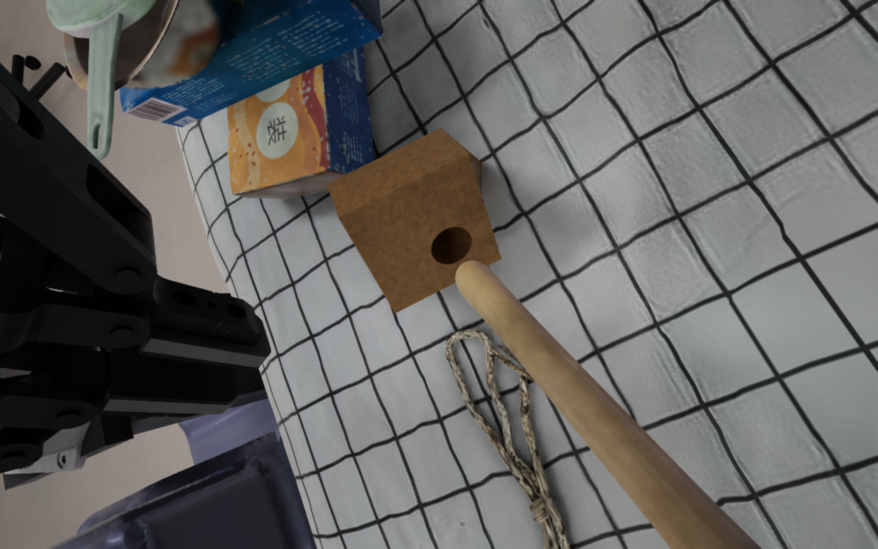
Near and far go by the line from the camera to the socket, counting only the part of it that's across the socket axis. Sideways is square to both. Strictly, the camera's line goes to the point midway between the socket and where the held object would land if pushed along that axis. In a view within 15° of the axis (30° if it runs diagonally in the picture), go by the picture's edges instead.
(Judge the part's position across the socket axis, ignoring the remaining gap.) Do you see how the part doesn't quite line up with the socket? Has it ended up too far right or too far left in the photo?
It's ended up too far left.
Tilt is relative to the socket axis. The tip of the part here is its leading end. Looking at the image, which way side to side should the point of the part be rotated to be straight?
Right
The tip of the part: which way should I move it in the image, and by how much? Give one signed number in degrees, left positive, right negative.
-5°
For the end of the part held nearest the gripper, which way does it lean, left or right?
right
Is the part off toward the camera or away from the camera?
toward the camera
